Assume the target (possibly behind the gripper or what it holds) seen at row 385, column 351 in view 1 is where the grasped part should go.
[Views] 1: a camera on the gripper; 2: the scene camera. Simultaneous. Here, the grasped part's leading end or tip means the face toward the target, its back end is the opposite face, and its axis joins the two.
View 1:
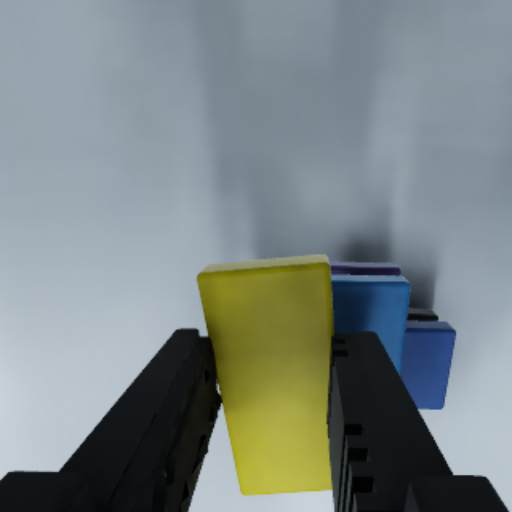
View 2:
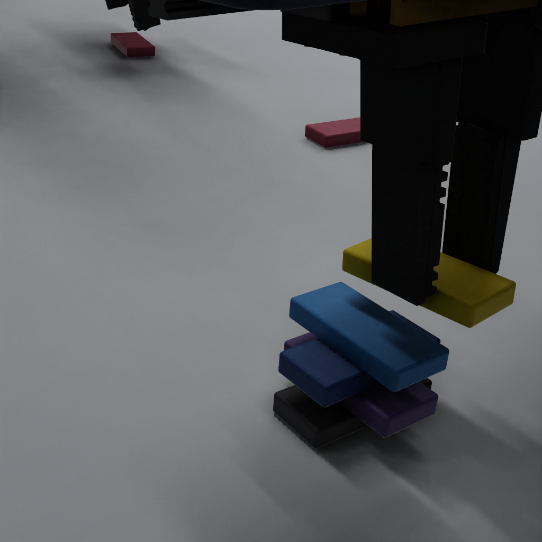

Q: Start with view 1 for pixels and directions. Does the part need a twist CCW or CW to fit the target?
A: It needs a 6° twist CW.
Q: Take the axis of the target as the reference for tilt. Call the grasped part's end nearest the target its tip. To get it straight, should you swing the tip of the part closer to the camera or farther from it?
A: farther
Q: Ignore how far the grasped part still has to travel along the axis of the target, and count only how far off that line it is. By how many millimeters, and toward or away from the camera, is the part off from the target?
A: 6.7 mm toward the camera.
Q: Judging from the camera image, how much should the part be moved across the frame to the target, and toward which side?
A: 13.6 mm toward the right
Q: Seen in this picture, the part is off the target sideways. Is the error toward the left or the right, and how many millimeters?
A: Toward the left, 13.6 mm
